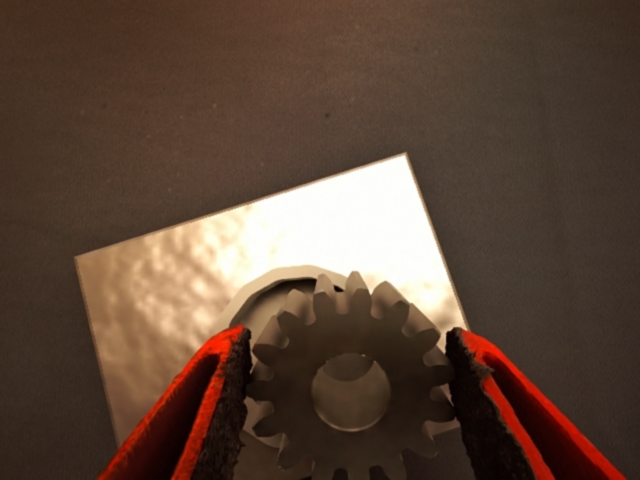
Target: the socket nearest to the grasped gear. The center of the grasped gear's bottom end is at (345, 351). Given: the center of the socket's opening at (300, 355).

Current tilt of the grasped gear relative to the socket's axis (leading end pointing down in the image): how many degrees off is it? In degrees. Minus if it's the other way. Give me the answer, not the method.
-10
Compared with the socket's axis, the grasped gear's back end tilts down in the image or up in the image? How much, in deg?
Down, 10 degrees
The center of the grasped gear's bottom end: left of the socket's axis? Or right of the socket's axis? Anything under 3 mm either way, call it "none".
Right
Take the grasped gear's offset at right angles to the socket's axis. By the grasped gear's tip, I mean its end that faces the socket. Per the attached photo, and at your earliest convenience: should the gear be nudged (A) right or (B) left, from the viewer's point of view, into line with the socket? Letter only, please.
B
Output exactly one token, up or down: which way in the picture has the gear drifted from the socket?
up
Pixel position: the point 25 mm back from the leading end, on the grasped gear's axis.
(350, 391)
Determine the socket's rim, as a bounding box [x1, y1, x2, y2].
[222, 277, 378, 437]
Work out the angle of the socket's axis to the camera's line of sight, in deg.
9 degrees
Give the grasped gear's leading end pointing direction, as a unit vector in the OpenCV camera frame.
[0.02, -0.05, 1.00]
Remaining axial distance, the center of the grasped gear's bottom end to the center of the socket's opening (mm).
Unclear when looking along the axis: about 15 to 29 mm. A look from the side would settle it.
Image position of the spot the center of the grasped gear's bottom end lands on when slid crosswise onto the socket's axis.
(294, 366)
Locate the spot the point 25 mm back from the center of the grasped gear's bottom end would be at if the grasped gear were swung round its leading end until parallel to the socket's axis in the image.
(349, 369)
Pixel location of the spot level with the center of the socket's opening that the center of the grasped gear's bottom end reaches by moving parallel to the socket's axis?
(344, 342)
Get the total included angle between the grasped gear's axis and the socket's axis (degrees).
10 degrees
